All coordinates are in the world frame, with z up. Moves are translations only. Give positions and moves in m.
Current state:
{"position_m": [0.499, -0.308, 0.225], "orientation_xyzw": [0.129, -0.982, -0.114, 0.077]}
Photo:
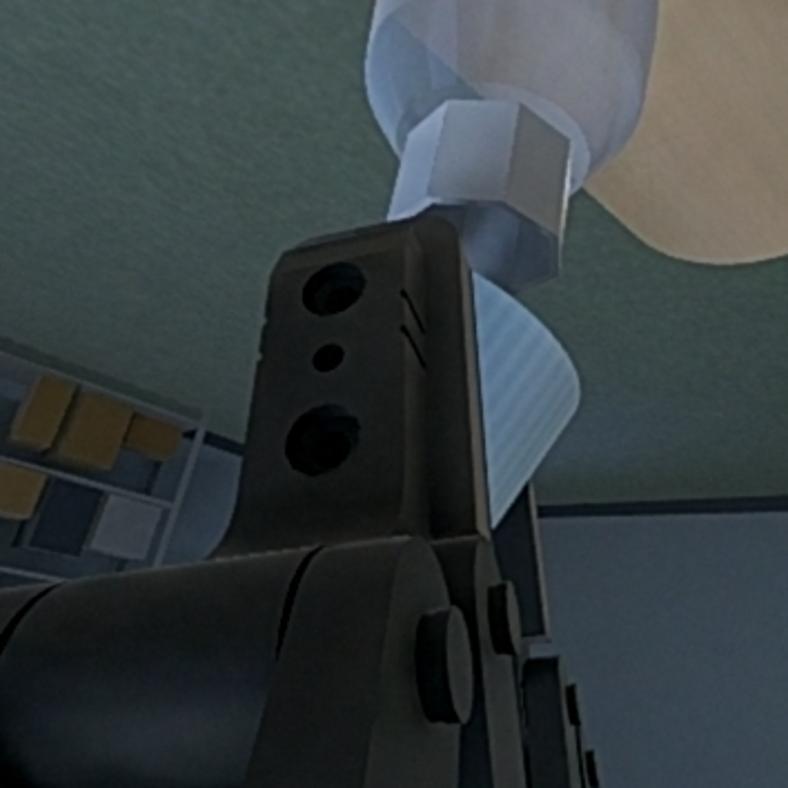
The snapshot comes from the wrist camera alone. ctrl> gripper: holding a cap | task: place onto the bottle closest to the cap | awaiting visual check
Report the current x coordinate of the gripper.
0.499

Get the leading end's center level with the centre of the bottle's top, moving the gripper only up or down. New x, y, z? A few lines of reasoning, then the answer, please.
Now at [0.499, -0.308, 0.225]
Move by [0.000, 0.000, -0.017]
x: 0.499 + 0.000 = 0.499
y: -0.308 + 0.000 = -0.308
z: 0.225 - 0.017 = 0.208
Answer: [0.499, -0.308, 0.208]
